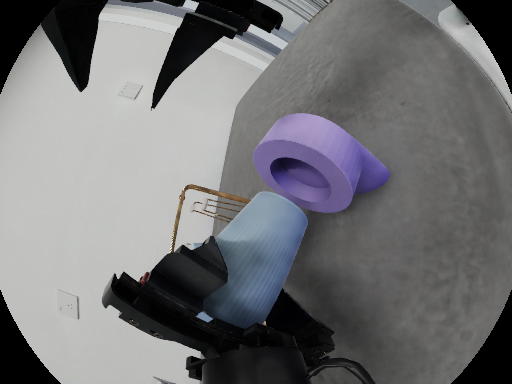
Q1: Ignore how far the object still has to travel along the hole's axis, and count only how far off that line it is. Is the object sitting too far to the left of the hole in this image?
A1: Yes

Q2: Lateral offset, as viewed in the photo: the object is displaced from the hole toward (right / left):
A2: Left

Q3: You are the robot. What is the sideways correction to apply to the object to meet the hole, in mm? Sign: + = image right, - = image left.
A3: +1.5 mm

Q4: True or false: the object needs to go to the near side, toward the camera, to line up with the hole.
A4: True

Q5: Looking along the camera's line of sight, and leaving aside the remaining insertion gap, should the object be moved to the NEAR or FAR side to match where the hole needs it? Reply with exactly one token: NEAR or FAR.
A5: NEAR

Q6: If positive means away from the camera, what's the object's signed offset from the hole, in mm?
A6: +20.6 mm

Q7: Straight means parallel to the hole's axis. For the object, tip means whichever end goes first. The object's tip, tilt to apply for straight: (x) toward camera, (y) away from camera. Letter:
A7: x

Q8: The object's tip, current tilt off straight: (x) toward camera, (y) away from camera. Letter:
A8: y
